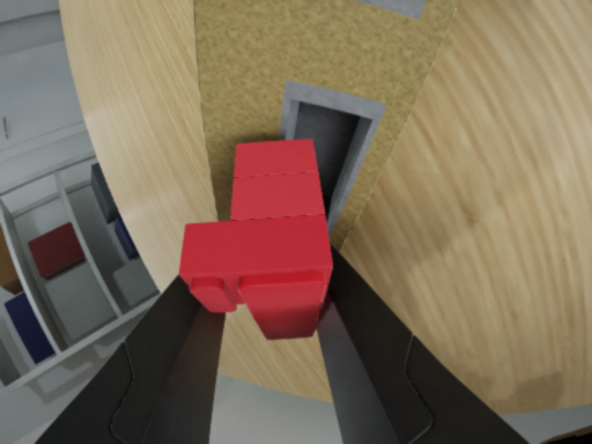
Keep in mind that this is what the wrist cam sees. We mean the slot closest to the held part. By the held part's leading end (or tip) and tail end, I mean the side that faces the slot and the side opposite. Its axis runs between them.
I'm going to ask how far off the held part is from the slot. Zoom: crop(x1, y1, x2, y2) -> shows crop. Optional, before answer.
crop(160, 50, 500, 390)
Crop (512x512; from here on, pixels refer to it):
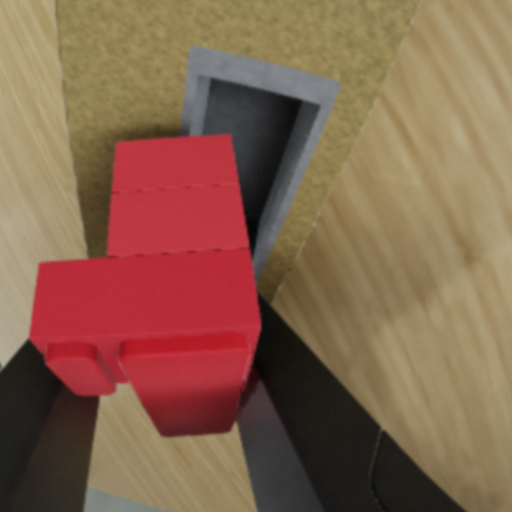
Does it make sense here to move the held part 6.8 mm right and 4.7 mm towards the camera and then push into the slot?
No. Swing the held part's tail end 16° left, pivoting on its leading end. Twist it 8° clockwise, as seen from its tail end. Then make that move, and guide it straight in.
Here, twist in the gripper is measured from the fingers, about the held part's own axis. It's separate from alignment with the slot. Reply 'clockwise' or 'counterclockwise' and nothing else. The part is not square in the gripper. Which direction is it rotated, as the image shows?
counterclockwise
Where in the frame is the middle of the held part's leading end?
(181, 239)
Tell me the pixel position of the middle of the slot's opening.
(230, 201)
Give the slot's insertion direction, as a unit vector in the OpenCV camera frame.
[0.20, -0.81, 0.56]
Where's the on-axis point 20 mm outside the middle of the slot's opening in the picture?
(209, 296)
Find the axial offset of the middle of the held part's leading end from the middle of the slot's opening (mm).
7.4 mm
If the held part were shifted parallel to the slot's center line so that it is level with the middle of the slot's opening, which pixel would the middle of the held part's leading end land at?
(190, 208)
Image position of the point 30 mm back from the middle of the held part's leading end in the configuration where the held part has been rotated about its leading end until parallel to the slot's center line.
(136, 398)
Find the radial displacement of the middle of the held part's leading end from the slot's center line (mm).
8.2 mm
